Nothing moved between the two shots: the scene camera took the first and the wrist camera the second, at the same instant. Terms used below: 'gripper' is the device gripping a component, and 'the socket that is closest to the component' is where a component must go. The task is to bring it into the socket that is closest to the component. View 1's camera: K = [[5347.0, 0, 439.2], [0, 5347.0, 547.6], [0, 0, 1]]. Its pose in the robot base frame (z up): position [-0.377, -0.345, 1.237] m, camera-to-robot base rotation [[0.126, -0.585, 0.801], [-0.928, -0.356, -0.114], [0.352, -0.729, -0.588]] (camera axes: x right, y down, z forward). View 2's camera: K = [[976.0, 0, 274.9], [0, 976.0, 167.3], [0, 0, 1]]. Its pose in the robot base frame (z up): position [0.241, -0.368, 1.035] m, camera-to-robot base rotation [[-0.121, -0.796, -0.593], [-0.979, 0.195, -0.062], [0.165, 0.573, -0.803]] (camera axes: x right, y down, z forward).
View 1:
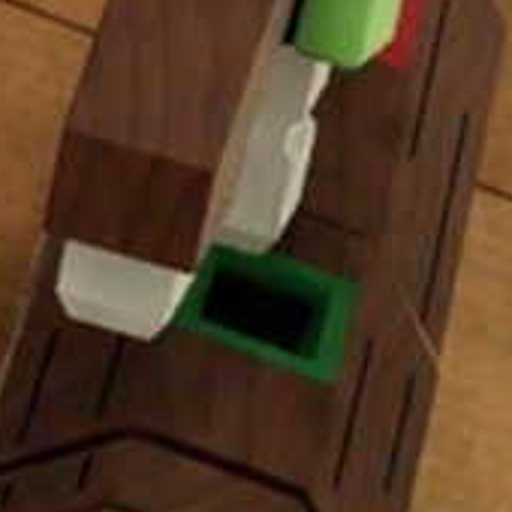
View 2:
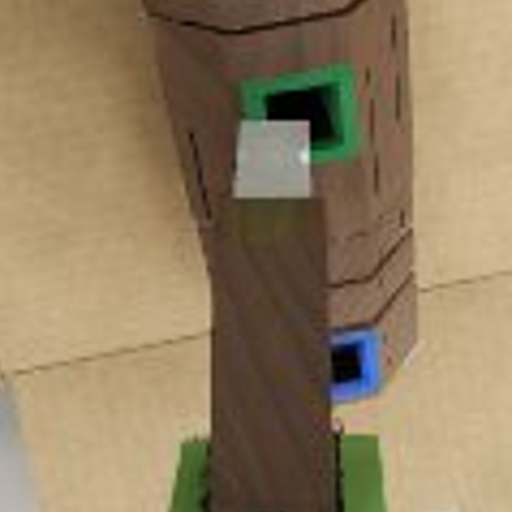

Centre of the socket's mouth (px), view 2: (302, 121)
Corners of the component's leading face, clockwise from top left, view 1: (202, 202), (284, 226), (264, 261), (181, 236)
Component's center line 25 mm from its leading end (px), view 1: (276, 40)
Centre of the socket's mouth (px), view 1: (262, 302)
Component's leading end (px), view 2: (274, 141)
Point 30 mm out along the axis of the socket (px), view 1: (350, 103)
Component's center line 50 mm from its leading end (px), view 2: (271, 312)

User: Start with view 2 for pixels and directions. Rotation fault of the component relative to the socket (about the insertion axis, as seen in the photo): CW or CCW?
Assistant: CW

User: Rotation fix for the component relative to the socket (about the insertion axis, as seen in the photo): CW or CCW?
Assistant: CCW
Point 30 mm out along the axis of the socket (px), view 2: (336, 219)
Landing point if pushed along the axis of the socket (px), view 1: (213, 276)

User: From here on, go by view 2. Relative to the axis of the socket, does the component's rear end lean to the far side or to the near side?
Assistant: Near side

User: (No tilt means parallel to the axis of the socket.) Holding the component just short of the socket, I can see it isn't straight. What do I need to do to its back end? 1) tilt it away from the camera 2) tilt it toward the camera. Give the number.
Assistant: 1

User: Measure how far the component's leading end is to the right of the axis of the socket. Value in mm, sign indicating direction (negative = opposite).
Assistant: -6.1
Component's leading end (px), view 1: (233, 231)

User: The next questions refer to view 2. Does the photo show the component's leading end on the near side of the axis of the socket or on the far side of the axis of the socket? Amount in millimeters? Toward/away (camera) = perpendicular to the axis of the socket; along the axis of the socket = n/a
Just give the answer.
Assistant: Near side, 2.4 mm
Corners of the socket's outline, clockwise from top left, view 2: (260, 97), (335, 82), (341, 144), (270, 158)
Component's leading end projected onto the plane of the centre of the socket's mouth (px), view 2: (268, 121)
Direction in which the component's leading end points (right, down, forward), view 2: [0.01, -0.49, 0.87]

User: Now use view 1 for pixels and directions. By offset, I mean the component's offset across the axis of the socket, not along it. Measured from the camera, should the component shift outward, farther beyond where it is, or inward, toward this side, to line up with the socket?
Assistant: Inward

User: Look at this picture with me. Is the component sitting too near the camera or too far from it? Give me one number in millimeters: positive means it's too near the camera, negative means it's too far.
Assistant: -1.0 mm

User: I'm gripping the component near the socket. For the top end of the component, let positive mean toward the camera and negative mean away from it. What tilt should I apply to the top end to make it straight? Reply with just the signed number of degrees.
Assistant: 7

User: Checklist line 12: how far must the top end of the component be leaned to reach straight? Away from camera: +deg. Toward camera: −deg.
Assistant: -7°
